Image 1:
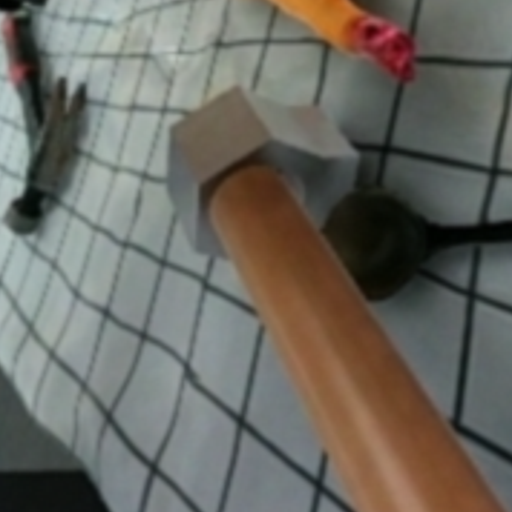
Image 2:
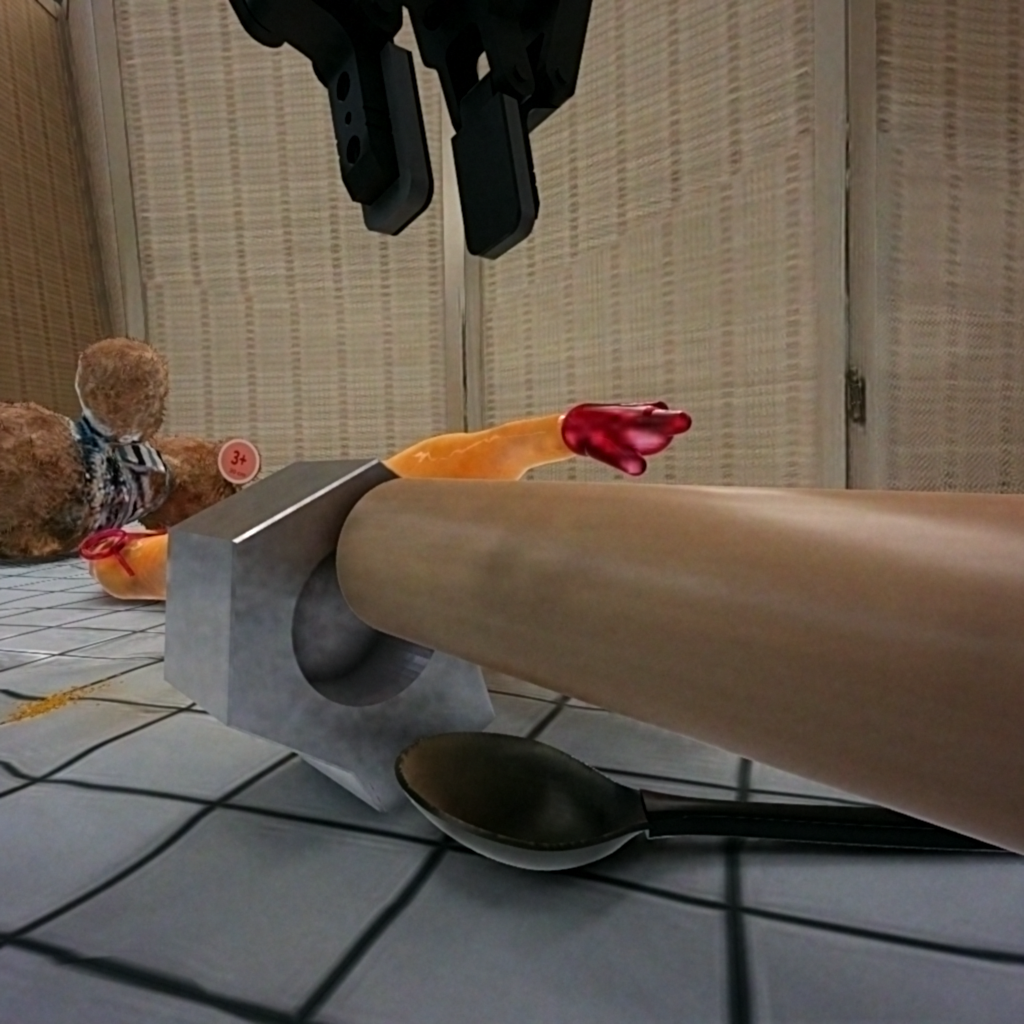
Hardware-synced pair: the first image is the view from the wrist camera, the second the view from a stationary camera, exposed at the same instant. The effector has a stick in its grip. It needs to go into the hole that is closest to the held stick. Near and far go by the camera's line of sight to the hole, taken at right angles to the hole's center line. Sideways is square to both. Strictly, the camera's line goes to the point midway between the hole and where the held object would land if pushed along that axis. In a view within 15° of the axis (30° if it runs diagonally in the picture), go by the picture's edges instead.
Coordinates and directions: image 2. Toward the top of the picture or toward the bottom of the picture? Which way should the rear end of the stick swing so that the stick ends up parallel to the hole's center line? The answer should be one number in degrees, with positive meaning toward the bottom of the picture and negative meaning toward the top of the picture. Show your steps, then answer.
Leading end at (404, 554)
50 mm back along its center line: (632, 596)
If it were straight, that would be at (633, 589)
The difference has a component of 7.4 px toward the bottom of the picture
At about 8.33 px/mm, that's 7.4 / 8.33 = 0.9 mm
Its rear end leans asin(0.9 / 50) = 1° that way, so its leading end points toward the top of the picture
=> -1
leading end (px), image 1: (247, 198)
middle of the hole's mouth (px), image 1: (264, 206)
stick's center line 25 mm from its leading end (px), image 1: (278, 252)
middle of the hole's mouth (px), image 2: (373, 620)
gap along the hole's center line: 4.3 mm
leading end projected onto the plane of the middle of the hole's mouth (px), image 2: (390, 552)
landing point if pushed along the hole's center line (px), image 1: (242, 190)
